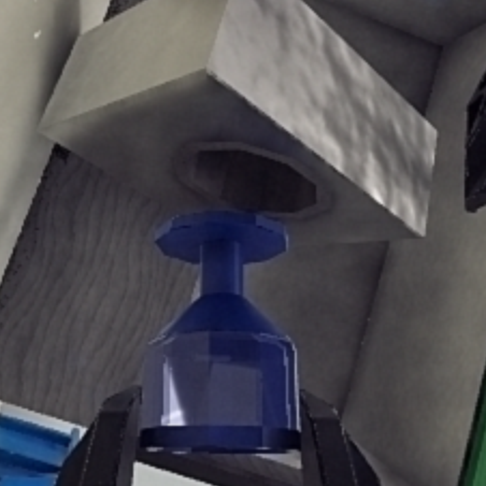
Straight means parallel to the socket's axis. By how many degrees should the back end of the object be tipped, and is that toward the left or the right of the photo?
14°, toward the left.

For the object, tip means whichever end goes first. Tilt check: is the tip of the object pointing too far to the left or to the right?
left

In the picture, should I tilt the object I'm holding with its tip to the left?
No

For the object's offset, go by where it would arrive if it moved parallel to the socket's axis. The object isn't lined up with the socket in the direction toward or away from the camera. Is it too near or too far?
Too far

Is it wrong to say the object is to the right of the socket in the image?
Yes

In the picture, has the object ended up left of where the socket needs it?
Yes

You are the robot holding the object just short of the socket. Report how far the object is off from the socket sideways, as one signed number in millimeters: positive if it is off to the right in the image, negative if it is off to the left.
-4.5 mm
